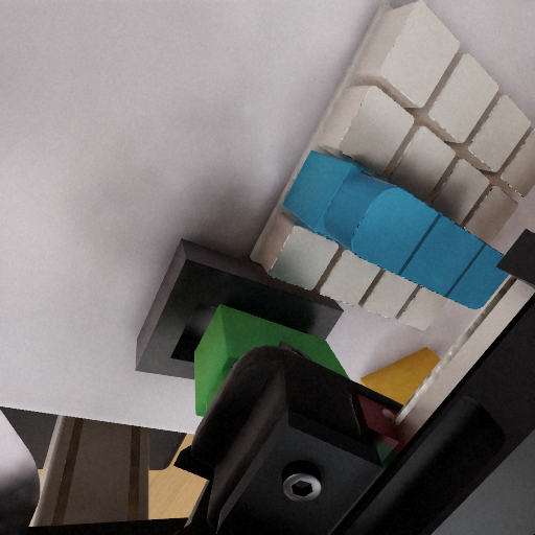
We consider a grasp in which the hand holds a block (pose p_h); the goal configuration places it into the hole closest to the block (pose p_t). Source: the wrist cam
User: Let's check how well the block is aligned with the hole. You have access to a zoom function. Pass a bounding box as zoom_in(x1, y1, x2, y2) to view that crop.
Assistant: zoom_in(170, 160, 440, 430)
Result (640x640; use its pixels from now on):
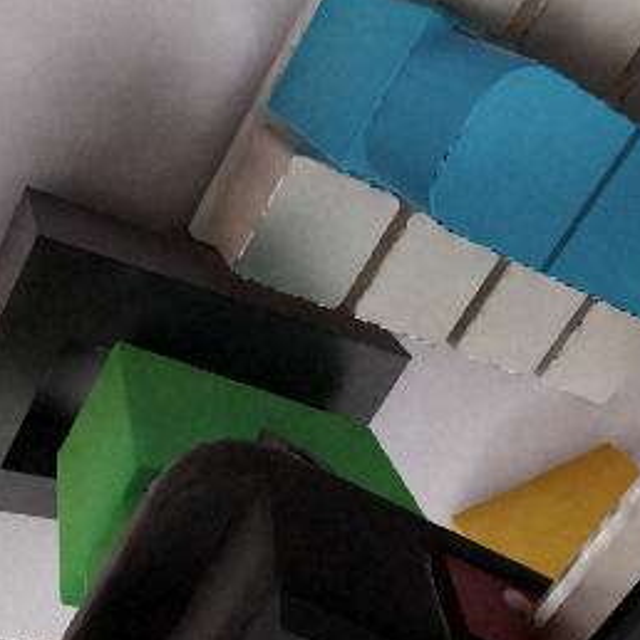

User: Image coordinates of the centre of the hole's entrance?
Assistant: [173, 436]

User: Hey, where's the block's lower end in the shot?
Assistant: [220, 441]

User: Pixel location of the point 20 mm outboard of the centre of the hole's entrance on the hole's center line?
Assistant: [199, 501]

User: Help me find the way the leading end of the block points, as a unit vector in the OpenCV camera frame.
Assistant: [-0.21, -0.40, 0.89]

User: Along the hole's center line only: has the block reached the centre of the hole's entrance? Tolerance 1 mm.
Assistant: No

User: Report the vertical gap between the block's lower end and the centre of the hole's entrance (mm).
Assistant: 7.5 mm

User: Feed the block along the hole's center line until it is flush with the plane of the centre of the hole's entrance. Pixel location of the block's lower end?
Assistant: [210, 419]

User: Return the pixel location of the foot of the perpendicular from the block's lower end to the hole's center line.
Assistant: [182, 458]

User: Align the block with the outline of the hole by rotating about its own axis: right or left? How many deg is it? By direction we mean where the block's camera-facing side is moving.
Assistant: Left, 1°

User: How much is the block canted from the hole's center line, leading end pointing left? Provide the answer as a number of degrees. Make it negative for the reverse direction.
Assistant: -4

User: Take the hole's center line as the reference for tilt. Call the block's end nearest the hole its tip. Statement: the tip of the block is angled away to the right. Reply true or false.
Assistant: true

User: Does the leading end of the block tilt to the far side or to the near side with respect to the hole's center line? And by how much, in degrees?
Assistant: Far side, 5°

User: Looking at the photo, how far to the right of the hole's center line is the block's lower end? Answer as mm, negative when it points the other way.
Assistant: 8.7

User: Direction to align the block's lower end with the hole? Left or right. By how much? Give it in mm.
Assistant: Left, 8.7 mm
